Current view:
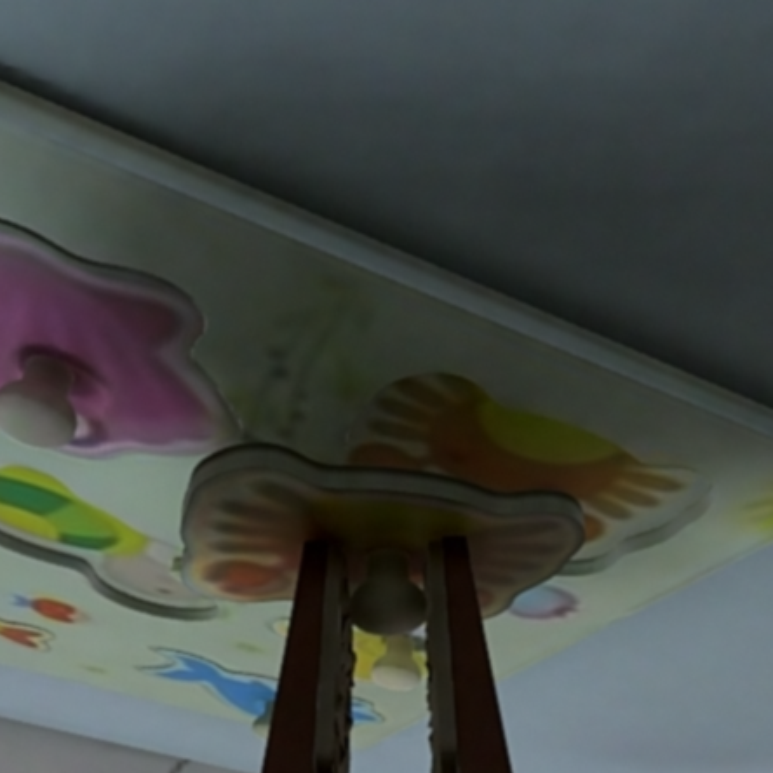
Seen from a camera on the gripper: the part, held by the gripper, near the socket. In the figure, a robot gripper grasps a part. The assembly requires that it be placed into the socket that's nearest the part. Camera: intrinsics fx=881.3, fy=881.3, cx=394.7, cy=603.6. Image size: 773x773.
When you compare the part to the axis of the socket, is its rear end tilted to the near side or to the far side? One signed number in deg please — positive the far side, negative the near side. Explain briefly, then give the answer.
If it were straight, the part would be seen about 63° from end-on
It's seen about 63° from end-on
Its rear end leans 63 - 63 = 0°
So: 0

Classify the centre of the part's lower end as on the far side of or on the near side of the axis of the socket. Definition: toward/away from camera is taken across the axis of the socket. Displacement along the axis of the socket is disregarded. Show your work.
Leading end at [374, 539], socket at [509, 493]
Gap along the axis ≈ 14.3 mm
Pushed straight in, it lands at [387, 463]
Its miss has a component of 14.3 px to the near side
Scale that way ≈ 3.22 px/mm
Offset = 14.3 / 3.22 = 4.4 mm
So: Near side

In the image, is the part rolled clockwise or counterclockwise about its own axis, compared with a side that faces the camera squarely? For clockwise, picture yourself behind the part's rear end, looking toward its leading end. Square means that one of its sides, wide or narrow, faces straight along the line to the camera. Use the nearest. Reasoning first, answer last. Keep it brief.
Across its leading end, its midline runs from [180, 513] to [544, 563]
Square to the camera, that would run from [183, 542] to [563, 537]
So it's rolled about 18° clockwise
So: Clockwise

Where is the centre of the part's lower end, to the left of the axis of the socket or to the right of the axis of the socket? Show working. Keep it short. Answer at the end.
Leading end at [374, 539], socket at [509, 493]
Gap along the axis ≈ 14.3 mm
Pushed straight in, it lands at [387, 463]
Its miss has a component of 125.6 px left
Scale that way ≈ 6.04 px/mm
Offset = 125.6 / 6.04 = 20.8 mm
So: Left

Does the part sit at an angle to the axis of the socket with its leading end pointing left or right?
Left

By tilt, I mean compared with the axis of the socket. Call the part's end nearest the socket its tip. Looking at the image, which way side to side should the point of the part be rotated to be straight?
Right

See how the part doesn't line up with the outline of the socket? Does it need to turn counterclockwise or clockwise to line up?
clockwise

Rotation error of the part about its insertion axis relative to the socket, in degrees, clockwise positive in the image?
-6

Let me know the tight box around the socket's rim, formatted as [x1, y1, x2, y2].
[329, 374, 710, 576]

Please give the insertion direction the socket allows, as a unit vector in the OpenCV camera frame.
[0.14, -0.91, 0.40]

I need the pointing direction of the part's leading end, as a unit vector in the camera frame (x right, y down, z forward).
[-0.02, -0.92, 0.39]

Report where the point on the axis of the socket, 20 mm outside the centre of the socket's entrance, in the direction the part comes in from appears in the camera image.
[498, 601]
